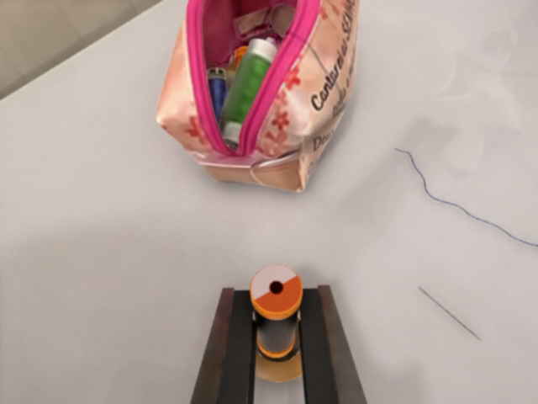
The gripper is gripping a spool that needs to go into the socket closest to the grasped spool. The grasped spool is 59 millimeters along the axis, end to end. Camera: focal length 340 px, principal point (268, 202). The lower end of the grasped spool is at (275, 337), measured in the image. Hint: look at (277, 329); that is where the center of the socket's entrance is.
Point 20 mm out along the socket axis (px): (277, 325)
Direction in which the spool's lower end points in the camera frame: [0.01, 0.60, 0.80]

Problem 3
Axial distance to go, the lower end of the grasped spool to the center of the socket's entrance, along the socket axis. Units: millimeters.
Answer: Hard to tell when looking along the axis: probably 0 to 15 mm. A look from the side would settle it.
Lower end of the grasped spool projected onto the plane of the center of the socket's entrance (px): (275, 338)

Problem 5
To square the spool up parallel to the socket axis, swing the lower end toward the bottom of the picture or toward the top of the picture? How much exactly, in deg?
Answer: Up, 12°

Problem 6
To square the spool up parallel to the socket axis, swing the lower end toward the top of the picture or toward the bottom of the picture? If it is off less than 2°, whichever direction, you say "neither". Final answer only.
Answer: Up

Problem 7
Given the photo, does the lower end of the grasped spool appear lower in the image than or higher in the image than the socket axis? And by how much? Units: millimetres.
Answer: Lower, 4 mm

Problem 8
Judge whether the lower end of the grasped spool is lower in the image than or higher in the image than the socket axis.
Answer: Lower

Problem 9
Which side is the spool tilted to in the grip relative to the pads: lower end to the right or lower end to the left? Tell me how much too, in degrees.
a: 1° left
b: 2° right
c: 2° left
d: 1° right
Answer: c
